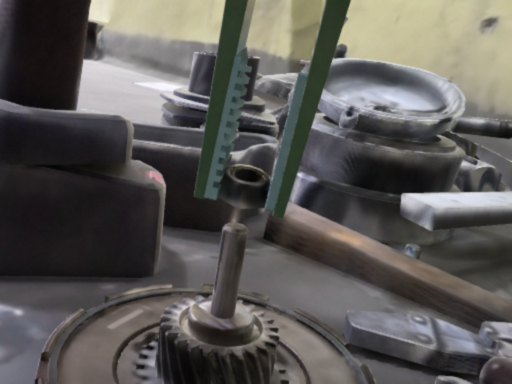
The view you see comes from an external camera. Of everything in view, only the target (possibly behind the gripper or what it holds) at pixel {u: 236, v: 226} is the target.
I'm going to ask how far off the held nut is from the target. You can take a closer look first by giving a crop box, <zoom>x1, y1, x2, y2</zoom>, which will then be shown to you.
<zoom>200, 170, 300, 270</zoom>
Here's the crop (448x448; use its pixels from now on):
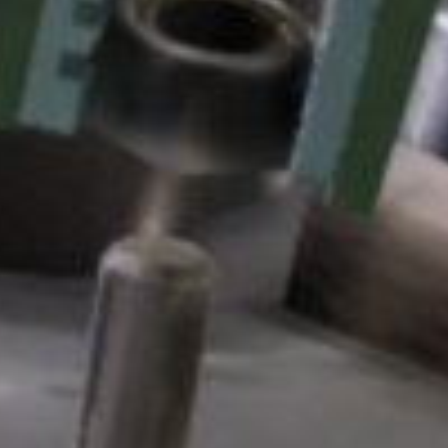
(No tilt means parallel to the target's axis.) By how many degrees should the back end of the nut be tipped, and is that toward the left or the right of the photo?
3°, toward the left.
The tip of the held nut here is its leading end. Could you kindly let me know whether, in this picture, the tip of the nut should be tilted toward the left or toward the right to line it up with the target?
The tip should be tilted toward the right.
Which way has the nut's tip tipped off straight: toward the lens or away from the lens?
Away from the lens, by 11°.
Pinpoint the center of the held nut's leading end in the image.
[191, 116]
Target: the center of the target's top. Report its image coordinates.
[162, 250]
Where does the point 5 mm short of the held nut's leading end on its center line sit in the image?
[203, 60]
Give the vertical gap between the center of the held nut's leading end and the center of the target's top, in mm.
11.2 mm
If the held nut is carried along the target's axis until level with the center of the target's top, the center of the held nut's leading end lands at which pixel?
[169, 250]
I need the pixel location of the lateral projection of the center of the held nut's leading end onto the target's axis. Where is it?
[183, 117]
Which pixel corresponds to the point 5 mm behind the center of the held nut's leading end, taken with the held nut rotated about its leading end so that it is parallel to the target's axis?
[200, 55]
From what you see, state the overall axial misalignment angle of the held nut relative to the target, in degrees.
12°
